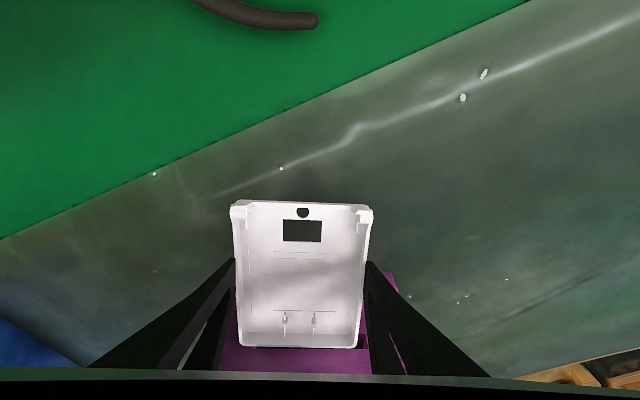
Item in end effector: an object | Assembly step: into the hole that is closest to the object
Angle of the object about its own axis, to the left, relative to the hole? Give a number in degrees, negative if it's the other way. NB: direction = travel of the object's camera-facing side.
0
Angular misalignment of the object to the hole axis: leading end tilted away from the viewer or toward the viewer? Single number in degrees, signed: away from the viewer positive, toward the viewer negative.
-5
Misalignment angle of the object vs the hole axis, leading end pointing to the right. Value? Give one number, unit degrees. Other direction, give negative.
-1
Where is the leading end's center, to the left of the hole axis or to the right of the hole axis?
Left
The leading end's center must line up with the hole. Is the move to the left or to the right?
Right
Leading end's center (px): [298, 340]
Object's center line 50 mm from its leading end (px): [300, 269]
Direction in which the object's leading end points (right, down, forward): [-0.05, 0.94, 0.35]
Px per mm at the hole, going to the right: 1.7
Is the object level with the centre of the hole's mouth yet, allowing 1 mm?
Yes
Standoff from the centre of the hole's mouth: 0.9 mm
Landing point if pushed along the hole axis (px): [298, 342]
